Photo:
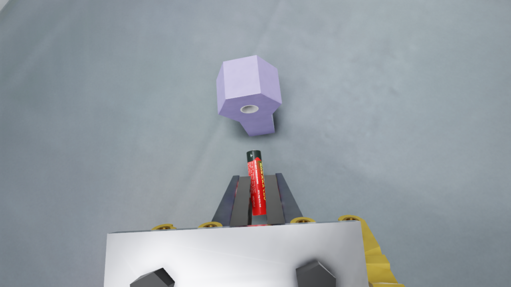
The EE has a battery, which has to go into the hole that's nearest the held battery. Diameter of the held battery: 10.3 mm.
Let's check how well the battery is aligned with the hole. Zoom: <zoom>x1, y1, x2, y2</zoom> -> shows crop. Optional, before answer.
<zoom>200, 70, 330, 200</zoom>
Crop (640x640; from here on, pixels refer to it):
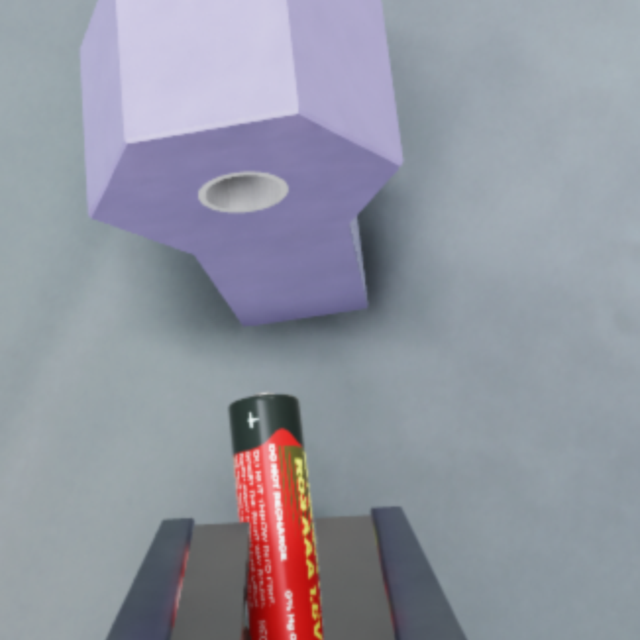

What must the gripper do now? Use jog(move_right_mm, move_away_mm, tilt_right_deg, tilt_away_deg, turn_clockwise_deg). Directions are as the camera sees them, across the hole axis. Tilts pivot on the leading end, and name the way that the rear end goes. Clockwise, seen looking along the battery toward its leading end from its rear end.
jog(-0.1, 0.4, -1, -5, 0)
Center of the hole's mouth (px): [243, 192]
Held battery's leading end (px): [262, 394]
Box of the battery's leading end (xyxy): [226, 386, 298, 403]
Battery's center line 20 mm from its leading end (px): [277, 534]
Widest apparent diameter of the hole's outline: 76 px
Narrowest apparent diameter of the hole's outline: 34 px
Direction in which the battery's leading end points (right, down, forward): [-0.10, -0.97, 0.24]
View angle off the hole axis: 64°
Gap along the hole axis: 32 mm
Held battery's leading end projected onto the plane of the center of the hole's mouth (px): [243, 191]
